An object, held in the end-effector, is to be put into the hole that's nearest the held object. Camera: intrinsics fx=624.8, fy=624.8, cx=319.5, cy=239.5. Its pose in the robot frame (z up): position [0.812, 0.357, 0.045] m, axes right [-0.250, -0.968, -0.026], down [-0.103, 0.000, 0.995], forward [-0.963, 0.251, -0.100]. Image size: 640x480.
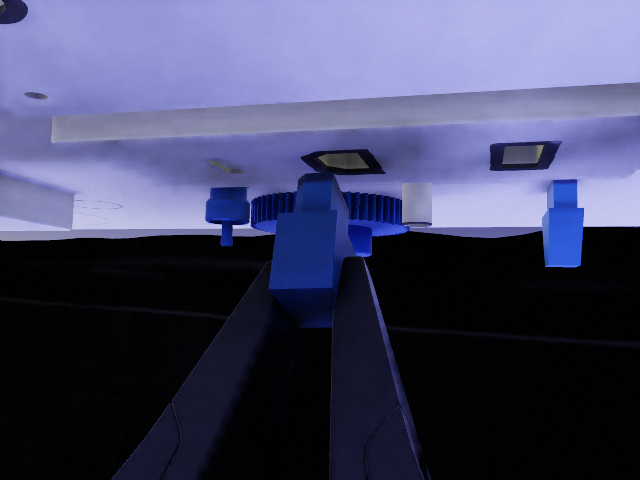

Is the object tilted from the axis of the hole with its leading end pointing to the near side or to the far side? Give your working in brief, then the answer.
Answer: If it were straight, the object would be seen about 80° from end-on
It's seen about 58° from end-on
Its tail end leans 80 - 58 = 22° to the near side, so its leading end points to the far side
Answer: Far side

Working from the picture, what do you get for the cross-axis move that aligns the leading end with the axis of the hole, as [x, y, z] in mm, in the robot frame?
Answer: [-1.1, -3.9, 0.0]

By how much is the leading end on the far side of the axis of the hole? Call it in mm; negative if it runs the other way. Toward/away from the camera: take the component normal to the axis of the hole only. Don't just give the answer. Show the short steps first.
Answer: Leading end at (323, 193), hole at (342, 163)
Gap along the axis ≈ 6.7 mm
Pushed straight in, it lands at (324, 163)
Its miss has a component of 0.1 px to the near side
Scale that way ≈ 1.02 px/mm
Offset = 0.1 / 1.02 = 0.1 mm
Answer: -0.1

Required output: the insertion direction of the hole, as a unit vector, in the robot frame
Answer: [0.00, 0.00, -1.00]

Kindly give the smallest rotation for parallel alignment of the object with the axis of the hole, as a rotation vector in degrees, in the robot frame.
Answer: [-2, -22, 0]

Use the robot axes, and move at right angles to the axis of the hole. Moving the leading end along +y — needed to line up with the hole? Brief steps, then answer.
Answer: Move right ≈ 4.0 mm, along [-0.23, -0.97, 0.00]
Move to the far side ≈ 0.1 mm, along [-0.97, 0.23, 0.00]
y: 4.0 × -0.97 + 0.1 × 0.23 = -3.9 mm
Answer: No

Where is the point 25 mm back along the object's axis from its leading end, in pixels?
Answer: (314, 301)

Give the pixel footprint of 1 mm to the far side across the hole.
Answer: 1.0

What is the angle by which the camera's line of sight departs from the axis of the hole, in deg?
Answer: 77°
